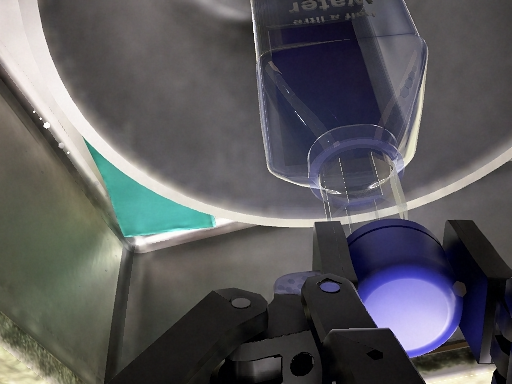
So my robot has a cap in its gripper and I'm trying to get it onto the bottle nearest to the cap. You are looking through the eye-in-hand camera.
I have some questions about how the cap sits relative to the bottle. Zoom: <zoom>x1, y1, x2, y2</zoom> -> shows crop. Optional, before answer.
<zoom>230, 104, 510, 384</zoom>
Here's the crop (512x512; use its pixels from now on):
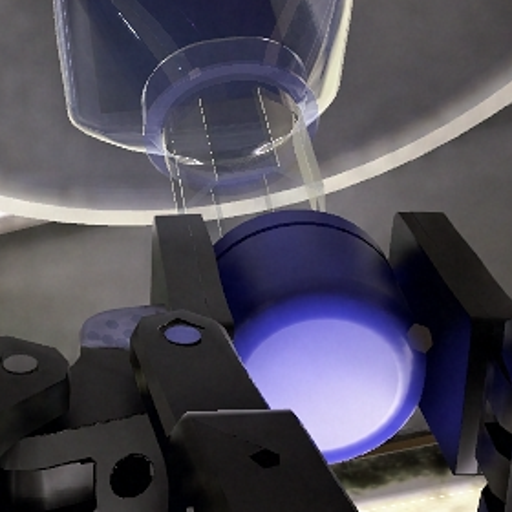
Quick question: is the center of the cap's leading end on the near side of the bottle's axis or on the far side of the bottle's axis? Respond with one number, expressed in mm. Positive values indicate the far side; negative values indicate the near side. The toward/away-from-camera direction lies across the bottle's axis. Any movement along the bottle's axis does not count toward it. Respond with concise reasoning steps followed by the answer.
Leading end at [290, 299], bottle at [252, 218]
Gap along the axis ≈ 19.0 mm
Pushed straight on, it lands at [267, 208]
Its miss has a component of 6.2 px to the near side
Scale that way ≈ 3.78 px/mm
Offset = 6.2 / 3.78 = 1.6 mm
Final answer: -1.6
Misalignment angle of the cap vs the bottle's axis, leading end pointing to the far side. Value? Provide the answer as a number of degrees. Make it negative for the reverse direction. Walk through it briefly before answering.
If it were straight, the cap would be seen about 55° from end-on
It's seen about 33° from end-on
Its back end leans 55 - 33 = 22° to the near side, so its leading end points to the far side
Final answer: 22
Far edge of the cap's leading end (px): [312, 381]
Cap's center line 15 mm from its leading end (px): [308, 354]
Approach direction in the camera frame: [-0.06, -0.72, 0.69]
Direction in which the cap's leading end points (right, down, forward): [0.03, -0.41, 0.91]
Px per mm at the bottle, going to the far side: 3.7
